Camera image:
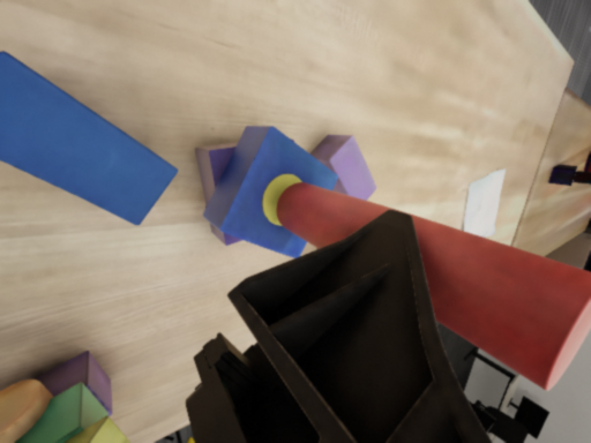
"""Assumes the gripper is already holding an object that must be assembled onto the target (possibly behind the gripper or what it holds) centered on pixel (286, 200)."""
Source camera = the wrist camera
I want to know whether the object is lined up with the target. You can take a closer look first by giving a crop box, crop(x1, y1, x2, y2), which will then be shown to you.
crop(190, 30, 530, 370)
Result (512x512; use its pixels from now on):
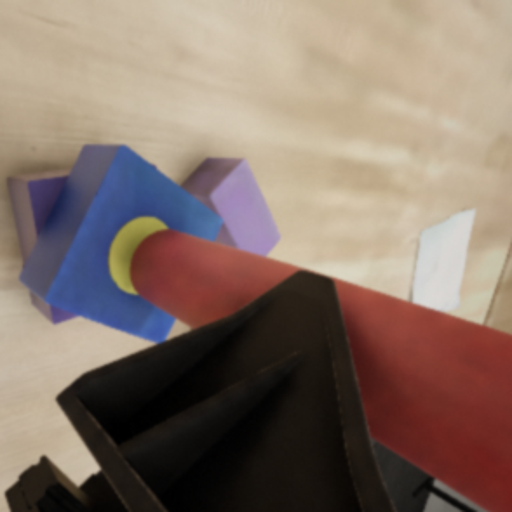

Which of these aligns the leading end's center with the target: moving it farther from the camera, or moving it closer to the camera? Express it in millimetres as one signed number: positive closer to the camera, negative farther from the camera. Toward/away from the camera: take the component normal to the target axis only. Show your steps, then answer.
Leading end at (163, 266), target at (144, 256)
Gap along the axis ≈ 3.1 mm
Pushed straight on, it lands at (159, 264)
Its miss has a component of 17.3 px farther from the camera
Scale that way ≈ 1.61 px/mm
Offset = 17.3 / 1.61 = 10.7 mm
Answer: 10.7

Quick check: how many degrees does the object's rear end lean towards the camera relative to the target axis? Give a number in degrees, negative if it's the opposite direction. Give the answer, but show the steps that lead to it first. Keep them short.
If it were straight, the object would be seen about 39° from end-on
It's seen about 36° from end-on
Its rear end leans 39 - 36 = 3° closer to the camera, so its leading end points farther from the camera
Answer: 3

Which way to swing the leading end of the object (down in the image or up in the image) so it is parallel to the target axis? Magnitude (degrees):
2 degrees down

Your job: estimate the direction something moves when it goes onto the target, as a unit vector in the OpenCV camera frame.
[-0.57, -0.28, 0.77]

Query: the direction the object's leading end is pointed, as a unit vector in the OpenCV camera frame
[-0.52, -0.29, 0.80]

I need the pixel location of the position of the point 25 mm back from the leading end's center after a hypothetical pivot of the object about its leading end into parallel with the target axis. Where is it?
(195, 279)
